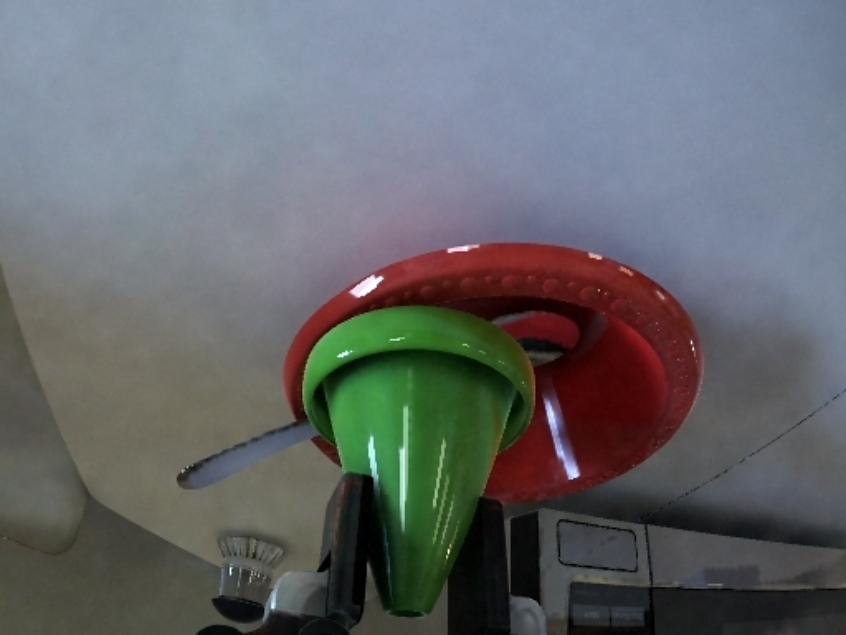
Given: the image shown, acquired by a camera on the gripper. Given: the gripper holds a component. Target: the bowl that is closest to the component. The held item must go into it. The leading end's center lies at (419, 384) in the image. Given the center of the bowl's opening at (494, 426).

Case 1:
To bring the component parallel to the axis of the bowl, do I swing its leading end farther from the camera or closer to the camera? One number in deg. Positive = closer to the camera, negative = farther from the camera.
0
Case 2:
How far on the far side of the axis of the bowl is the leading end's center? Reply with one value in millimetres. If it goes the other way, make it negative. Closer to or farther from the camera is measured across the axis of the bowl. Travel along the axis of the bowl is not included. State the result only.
-28.0
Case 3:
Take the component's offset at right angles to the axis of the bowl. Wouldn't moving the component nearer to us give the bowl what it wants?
No
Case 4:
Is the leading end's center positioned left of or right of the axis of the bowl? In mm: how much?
Left, 24.9 mm
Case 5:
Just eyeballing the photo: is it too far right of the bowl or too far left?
It's too far left.
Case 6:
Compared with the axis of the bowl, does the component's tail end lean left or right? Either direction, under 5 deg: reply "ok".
ok
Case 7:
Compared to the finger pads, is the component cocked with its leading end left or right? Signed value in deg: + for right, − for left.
0
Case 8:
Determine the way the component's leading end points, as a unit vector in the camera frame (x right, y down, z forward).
[0.11, -0.79, 0.61]
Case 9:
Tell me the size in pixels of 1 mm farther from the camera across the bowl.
1.5
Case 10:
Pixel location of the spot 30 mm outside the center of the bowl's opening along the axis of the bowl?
(496, 505)
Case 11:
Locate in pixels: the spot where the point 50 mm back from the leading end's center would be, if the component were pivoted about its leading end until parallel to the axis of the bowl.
(408, 540)
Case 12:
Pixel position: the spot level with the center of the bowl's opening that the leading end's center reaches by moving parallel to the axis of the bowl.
(419, 378)
